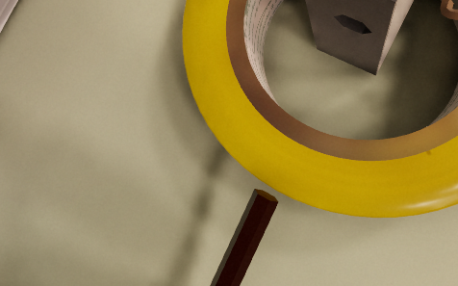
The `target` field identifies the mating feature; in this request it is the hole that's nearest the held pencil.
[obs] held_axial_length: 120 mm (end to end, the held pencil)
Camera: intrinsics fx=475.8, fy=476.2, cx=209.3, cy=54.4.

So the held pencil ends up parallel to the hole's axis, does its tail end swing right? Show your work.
Leading end at [266, 195]
20 mm back along its center line: [237, 258]
If it were straight, that would be at [233, 260]
The difference has a component of 2.8 px right
At about 3.69 px/mm, that's 2.8 / 3.69 = 0.8 mm
Its tail end leans asin(0.8 / 20) = 2° that way, so its leading end points left
Answer: No

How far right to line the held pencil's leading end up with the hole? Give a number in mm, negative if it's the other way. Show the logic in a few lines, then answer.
Leading end at [266, 195], hole at [352, 24]
Gap along the axis ≈ 54.9 mm
Pushed straight in, it lands at [353, 25]
Its miss has a component of 1.1 px right
Scale that way ≈ 3.53 px/mm
Offset = 1.1 / 3.53 = 0.3 mm
Answer: -0.3
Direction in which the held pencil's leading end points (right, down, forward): [0.41, -0.91, -0.03]
